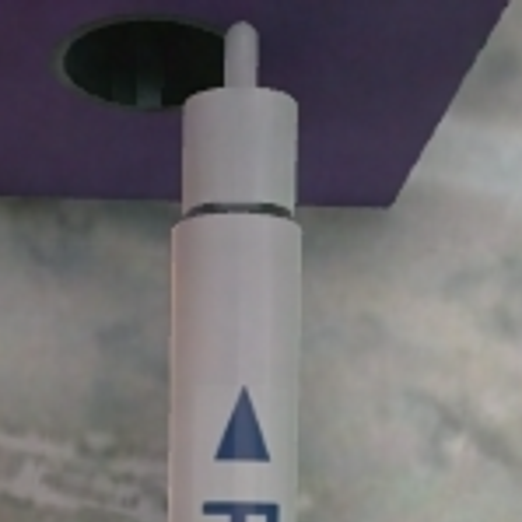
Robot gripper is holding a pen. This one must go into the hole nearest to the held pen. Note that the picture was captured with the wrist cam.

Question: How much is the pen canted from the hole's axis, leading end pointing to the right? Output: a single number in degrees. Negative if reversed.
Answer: -0.1
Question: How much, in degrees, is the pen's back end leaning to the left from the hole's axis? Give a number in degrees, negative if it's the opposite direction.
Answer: -0.1
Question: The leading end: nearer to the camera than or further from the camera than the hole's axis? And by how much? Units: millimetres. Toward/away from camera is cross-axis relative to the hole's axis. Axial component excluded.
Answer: Nearer, 8 mm
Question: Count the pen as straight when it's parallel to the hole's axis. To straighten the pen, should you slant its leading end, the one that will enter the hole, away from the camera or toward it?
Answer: away
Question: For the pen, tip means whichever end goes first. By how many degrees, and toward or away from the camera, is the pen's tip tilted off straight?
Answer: 6.8 degrees, toward the camera.
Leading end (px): (241, 23)
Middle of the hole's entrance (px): (152, 66)
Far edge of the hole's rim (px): (154, 107)
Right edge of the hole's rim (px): (242, 67)
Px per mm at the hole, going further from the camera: 6.4
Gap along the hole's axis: 1 mm
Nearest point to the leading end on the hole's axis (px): (152, 78)
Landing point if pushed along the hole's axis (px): (241, 11)
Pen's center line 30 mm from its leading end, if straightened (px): (235, 449)
